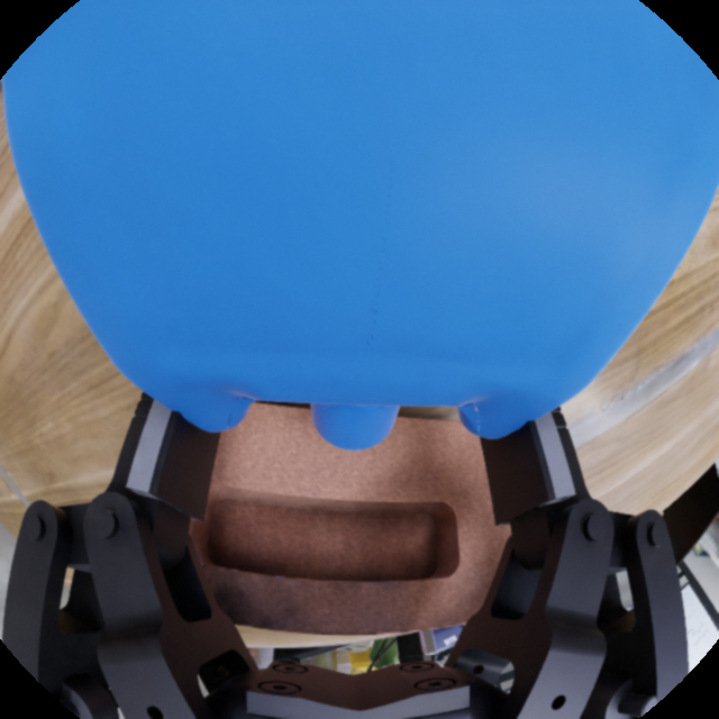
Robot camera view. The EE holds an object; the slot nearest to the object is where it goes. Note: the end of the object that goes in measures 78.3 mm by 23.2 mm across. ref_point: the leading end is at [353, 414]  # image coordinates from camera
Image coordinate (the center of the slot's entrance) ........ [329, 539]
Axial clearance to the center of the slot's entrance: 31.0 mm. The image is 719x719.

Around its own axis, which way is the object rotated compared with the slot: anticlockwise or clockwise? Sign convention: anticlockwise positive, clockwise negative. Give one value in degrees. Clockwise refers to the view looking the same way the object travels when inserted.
1.1
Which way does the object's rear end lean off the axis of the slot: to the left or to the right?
left
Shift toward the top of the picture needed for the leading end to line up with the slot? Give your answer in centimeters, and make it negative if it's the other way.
-2.6
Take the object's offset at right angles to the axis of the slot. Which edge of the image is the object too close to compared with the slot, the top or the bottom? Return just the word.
top
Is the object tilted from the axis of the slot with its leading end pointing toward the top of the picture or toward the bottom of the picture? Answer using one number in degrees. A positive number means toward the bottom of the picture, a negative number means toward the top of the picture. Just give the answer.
0.4
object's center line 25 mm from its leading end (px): [361, 340]
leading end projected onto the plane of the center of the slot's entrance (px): [339, 460]
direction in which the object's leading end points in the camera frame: [-0.07, 0.64, 0.77]
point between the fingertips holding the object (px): [355, 368]
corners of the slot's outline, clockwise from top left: [201, 481], [454, 501], [460, 576], [188, 560]
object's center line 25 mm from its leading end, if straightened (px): [375, 342]
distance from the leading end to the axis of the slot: 2.6 cm
